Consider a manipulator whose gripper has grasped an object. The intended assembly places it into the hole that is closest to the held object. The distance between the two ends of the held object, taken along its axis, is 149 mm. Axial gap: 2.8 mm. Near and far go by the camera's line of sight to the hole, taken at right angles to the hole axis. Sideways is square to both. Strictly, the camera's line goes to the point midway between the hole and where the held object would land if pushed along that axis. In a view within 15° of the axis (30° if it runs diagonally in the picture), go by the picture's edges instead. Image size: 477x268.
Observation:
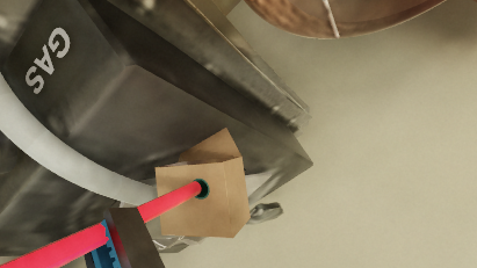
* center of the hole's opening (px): (199, 188)
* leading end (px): (194, 188)
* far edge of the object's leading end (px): (189, 190)
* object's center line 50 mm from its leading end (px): (159, 204)
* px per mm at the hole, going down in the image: 1.4
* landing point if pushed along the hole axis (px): (196, 187)
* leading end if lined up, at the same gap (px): (198, 189)
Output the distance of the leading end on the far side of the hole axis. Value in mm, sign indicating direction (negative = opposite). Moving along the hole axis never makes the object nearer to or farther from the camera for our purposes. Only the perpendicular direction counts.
2.2
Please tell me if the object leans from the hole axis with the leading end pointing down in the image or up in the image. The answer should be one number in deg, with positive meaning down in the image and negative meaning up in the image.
-1
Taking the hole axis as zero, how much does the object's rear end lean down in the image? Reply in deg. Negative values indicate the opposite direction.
1
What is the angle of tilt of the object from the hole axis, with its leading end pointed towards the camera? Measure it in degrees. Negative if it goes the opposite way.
0
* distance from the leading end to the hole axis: 2.8 mm
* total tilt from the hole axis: 1°
